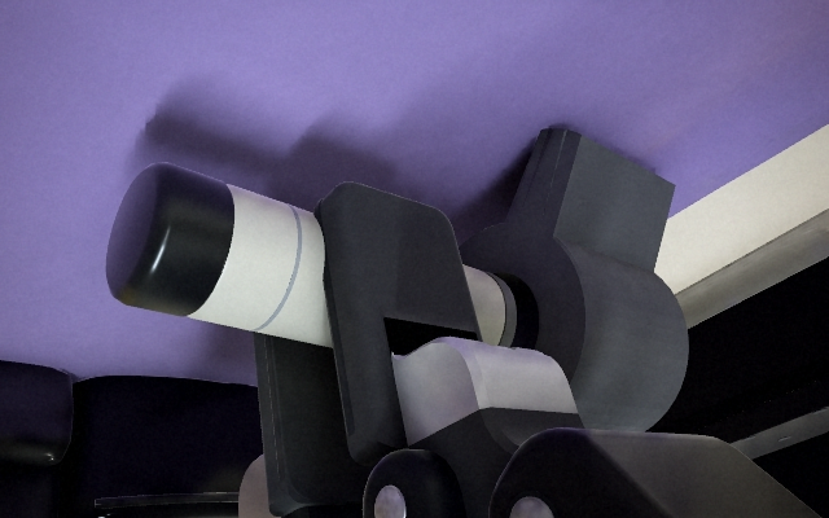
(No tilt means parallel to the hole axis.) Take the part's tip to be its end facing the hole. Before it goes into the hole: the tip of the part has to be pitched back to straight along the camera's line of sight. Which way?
Away from the lens
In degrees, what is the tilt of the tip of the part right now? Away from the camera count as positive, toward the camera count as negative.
-3°
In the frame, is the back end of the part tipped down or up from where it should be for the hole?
up
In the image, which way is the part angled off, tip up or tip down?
Tip down
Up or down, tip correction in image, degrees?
Up 3°
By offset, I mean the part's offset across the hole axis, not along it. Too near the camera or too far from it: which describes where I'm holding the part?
Too near the camera.
